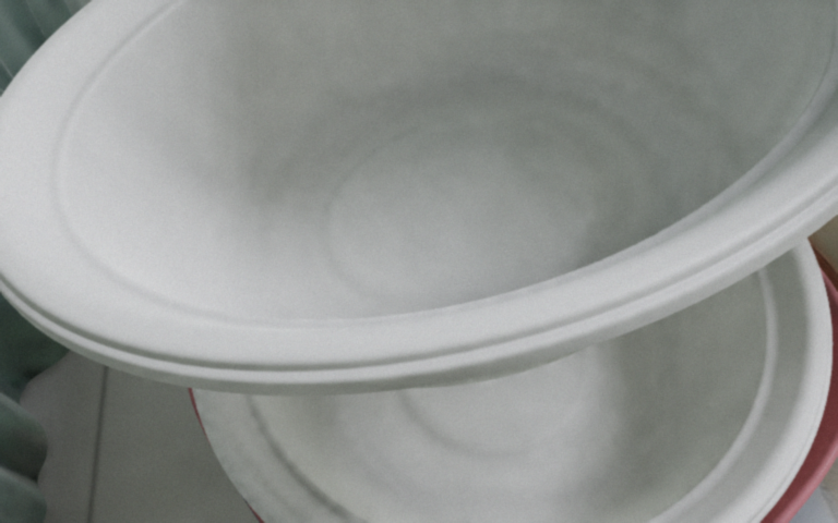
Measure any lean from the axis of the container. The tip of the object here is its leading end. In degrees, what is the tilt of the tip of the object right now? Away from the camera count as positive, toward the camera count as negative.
-10°

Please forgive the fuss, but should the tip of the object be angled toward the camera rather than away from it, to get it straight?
No

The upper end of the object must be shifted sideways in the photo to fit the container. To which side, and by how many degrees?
Right, 8°

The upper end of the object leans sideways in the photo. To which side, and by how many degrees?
Left, 8°

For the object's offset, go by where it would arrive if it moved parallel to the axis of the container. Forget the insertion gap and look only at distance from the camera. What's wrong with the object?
Too far from the camera.

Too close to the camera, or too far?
Too far.

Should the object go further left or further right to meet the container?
right
